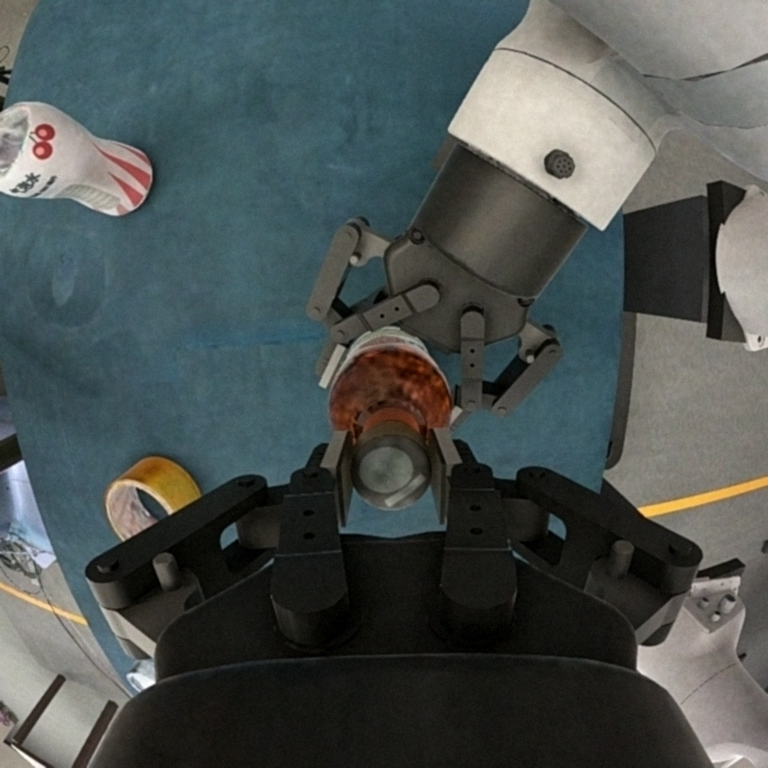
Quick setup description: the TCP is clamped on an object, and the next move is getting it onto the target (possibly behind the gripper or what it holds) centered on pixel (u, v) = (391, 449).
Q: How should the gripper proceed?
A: Tilt the object's rear end 5.3 degrees away from the viewer, pivoting on its leading end. Shift the object 2.5 mm toward the viewer. Then slide it straight on.
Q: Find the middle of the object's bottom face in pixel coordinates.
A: [390, 458]
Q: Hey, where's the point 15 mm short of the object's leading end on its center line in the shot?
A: [391, 471]
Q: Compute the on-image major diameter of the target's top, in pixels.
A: 62 px
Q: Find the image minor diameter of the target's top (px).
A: 57 px
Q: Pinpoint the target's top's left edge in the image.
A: [360, 450]
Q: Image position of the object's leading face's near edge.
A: [388, 420]
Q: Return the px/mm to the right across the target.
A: 2.5
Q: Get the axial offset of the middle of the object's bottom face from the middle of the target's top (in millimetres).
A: 3.7 mm
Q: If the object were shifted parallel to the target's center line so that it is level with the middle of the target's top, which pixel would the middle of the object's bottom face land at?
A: [390, 454]
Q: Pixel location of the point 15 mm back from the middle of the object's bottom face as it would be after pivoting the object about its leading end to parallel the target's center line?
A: [391, 475]
